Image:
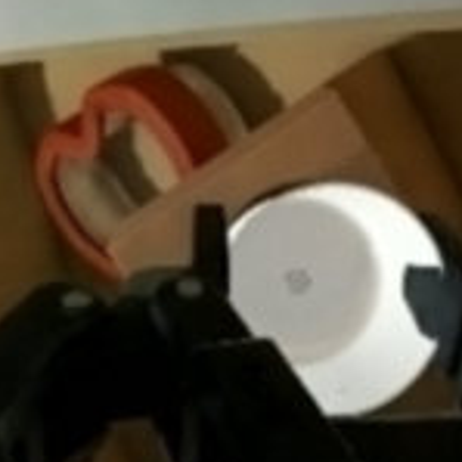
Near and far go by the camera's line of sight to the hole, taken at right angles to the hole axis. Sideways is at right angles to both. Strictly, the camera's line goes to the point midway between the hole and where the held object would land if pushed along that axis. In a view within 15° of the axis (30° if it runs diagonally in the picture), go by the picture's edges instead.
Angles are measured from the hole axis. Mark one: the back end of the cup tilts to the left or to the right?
right
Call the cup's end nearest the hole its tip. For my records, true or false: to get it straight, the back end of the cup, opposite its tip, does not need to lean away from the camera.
False
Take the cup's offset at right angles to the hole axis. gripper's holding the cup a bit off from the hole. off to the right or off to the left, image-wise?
to the left
